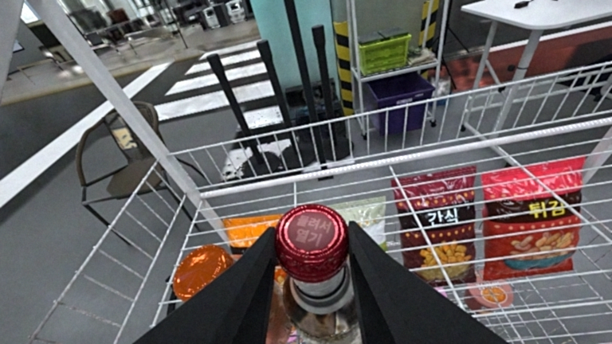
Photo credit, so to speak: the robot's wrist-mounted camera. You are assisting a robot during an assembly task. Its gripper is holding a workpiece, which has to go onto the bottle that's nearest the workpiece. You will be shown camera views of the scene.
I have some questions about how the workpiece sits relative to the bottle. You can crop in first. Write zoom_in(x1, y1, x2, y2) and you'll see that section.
zoom_in(250, 200, 390, 340)
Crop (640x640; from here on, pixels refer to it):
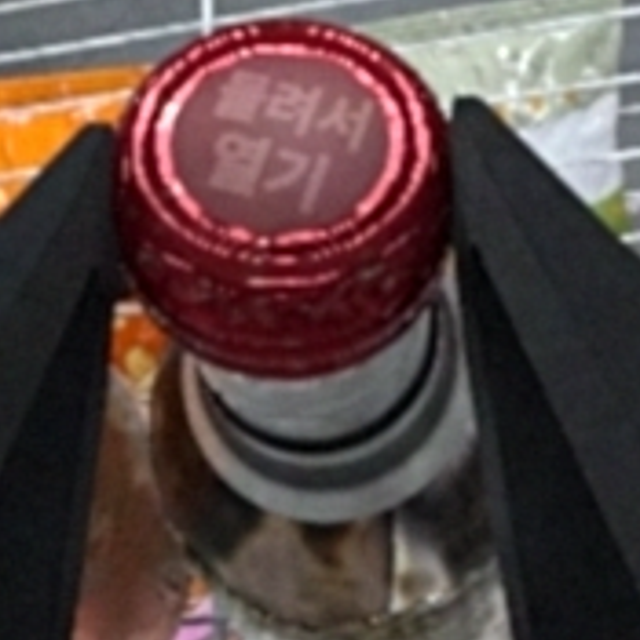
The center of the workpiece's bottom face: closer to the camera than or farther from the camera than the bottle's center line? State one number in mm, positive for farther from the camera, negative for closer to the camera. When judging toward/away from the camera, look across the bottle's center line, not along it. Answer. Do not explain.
-5.6
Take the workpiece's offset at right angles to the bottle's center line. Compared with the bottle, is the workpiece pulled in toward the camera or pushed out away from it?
Pulled in
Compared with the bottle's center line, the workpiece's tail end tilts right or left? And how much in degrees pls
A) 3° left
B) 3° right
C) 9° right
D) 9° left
C
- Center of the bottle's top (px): (294, 268)
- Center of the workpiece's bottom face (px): (284, 221)
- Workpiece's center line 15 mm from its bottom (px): (279, 141)
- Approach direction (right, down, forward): [0.20, 0.72, 0.66]
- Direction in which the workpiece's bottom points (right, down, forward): [0.05, 0.78, 0.62]
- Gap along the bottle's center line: 21.5 mm
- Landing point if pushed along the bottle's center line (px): (315, 304)
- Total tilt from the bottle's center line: 10°
